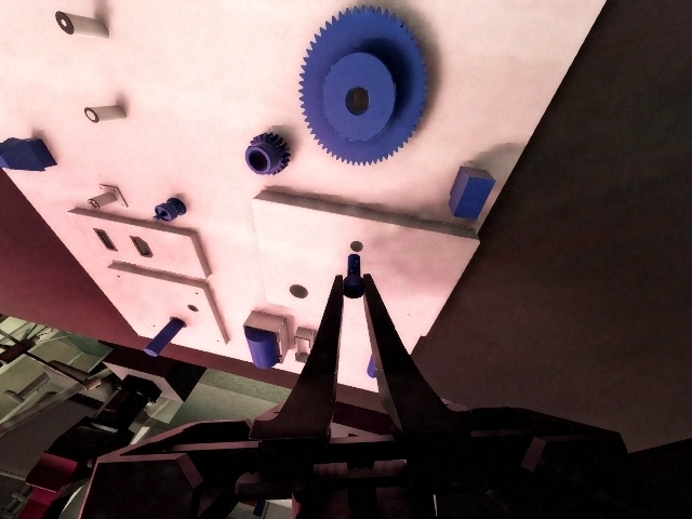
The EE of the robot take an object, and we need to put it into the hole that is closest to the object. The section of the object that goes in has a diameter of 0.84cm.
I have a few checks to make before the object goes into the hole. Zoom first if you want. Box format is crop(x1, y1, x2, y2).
crop(300, 200, 410, 310)
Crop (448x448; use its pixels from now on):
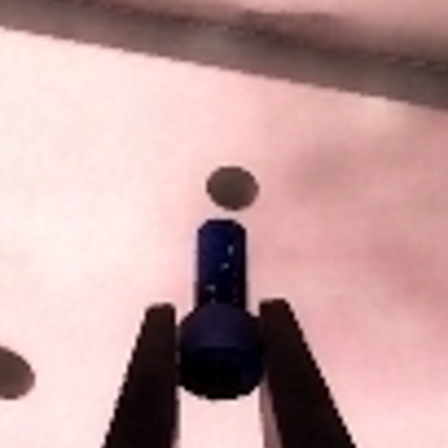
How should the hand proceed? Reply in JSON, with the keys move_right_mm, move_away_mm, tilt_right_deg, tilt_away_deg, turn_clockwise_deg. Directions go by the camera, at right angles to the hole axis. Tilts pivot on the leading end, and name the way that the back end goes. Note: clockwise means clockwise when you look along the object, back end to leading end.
{"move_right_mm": 0.0, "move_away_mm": -0.6, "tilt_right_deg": -9, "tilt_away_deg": -5, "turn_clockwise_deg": 0}
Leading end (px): (221, 233)
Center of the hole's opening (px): (232, 189)
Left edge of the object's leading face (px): (195, 230)
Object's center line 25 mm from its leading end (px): (220, 355)
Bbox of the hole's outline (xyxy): [206, 166, 258, 210]
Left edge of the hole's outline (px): (207, 182)
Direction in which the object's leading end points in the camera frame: [0.03, -0.70, 0.71]
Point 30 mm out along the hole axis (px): (203, 303)
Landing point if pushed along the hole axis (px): (231, 191)
